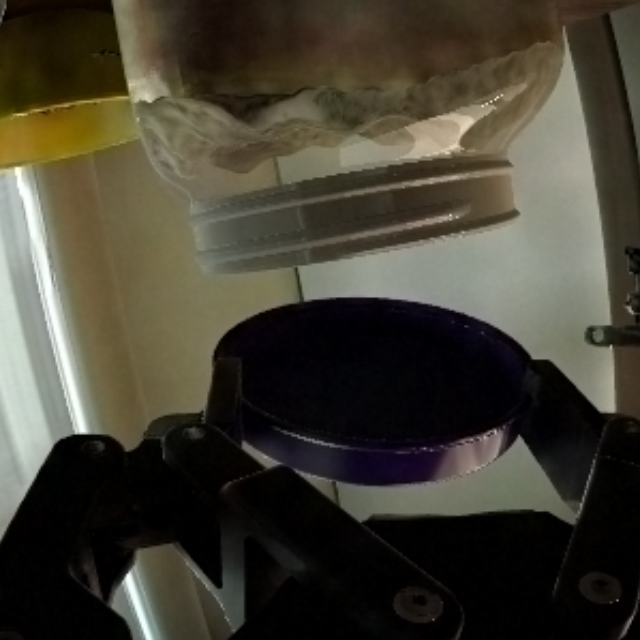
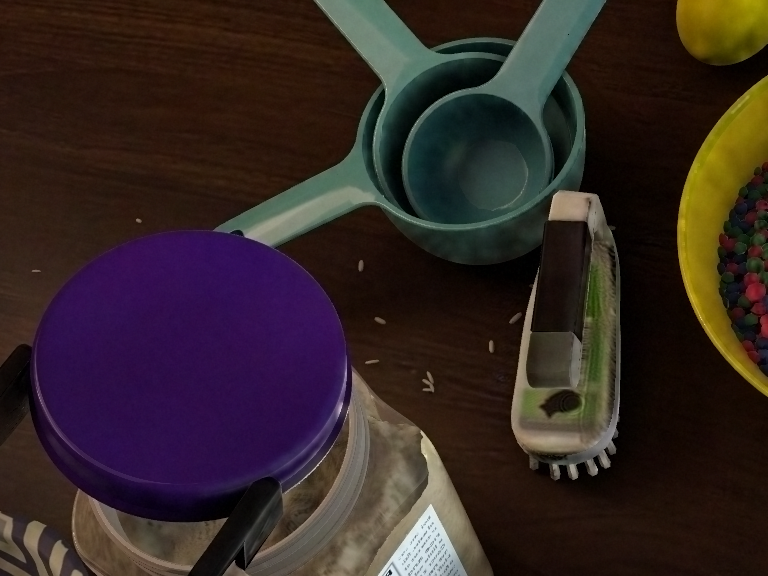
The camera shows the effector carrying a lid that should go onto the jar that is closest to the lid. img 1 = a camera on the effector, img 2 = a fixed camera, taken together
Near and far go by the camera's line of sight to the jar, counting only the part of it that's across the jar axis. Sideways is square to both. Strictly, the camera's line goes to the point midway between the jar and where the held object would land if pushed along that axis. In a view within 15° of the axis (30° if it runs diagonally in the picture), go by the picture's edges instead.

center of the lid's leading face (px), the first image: (376, 353)
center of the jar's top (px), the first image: (358, 244)
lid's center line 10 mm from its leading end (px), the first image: (374, 383)
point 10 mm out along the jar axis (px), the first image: (364, 280)
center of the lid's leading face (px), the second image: (191, 379)
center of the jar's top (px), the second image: (218, 437)
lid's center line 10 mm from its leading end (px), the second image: (189, 361)
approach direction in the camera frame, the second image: [0.22, 0.49, 0.84]
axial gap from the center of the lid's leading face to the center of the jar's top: 32.1 mm
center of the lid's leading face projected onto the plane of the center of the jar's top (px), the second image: (223, 425)
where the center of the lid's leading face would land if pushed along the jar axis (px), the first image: (359, 243)
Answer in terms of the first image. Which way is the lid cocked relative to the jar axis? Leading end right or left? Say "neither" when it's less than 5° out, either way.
right
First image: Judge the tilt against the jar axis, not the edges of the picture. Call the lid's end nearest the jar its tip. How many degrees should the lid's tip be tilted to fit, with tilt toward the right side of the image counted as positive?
-11°
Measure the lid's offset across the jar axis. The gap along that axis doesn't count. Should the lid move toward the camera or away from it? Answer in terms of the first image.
toward
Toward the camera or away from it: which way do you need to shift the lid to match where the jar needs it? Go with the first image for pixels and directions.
Toward
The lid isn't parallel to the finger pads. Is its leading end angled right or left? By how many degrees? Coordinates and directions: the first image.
1° left
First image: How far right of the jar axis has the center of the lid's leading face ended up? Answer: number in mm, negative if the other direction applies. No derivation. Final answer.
0.3
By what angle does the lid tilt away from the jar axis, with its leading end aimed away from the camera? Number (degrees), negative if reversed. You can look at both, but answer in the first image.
-11
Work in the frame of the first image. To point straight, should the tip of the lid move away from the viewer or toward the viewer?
away
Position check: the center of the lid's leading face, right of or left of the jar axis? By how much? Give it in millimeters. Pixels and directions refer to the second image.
3.4 mm right
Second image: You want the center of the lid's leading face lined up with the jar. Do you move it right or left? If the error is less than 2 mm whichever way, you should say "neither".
left
